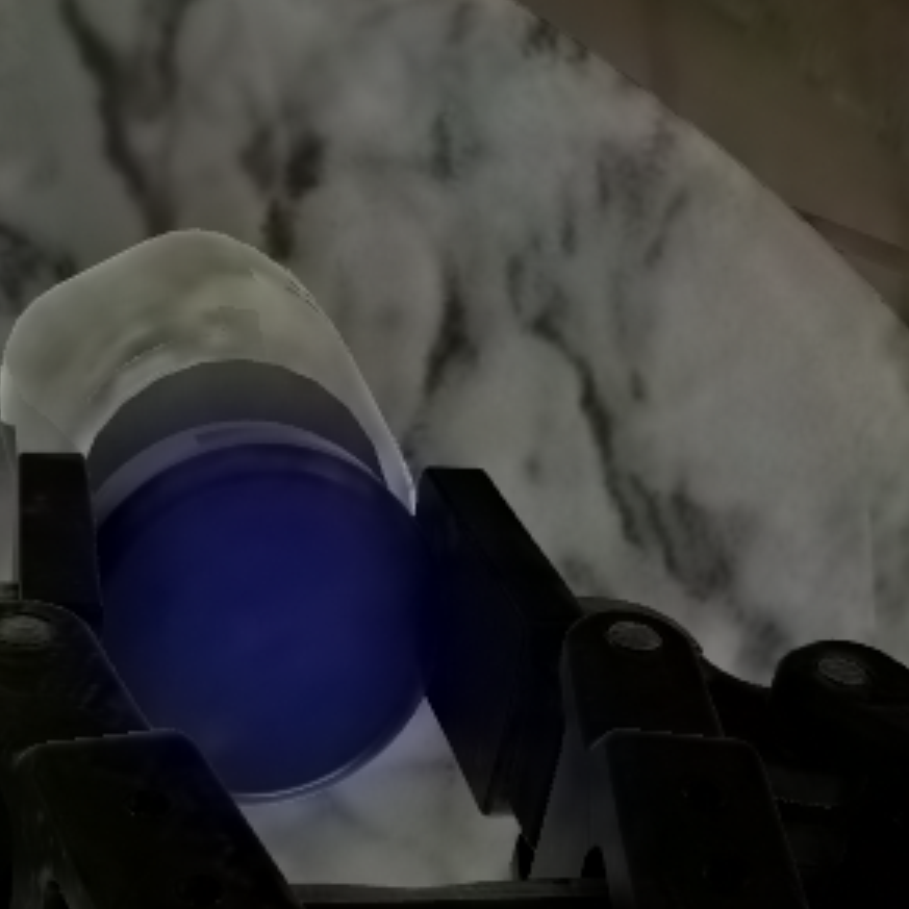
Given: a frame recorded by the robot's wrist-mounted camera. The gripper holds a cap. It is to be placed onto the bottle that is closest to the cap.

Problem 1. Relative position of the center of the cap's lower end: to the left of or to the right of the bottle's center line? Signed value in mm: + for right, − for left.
0.3
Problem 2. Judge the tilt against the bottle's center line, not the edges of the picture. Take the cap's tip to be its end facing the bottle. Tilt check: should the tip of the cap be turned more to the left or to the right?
right
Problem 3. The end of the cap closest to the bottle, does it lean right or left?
It leans left.
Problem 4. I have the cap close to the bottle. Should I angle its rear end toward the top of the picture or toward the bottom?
Top
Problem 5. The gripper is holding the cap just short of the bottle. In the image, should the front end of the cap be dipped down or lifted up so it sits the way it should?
down
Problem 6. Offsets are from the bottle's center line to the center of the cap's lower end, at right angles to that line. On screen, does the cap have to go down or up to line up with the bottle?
Up
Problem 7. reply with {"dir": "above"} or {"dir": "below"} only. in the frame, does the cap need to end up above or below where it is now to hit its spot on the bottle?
{"dir": "above"}
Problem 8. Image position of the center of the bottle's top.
(233, 516)
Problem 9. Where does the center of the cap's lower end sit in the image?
(236, 590)
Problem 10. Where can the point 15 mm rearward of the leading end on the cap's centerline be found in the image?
(258, 631)
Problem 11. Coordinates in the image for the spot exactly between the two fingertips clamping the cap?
(244, 535)
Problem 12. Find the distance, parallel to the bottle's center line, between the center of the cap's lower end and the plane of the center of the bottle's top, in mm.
Unclear from nearly end-on: roughly 0 to 8 mm. A look from the side would help.
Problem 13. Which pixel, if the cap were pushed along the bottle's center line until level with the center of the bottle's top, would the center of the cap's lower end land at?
(234, 584)
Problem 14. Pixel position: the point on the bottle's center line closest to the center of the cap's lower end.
(235, 521)
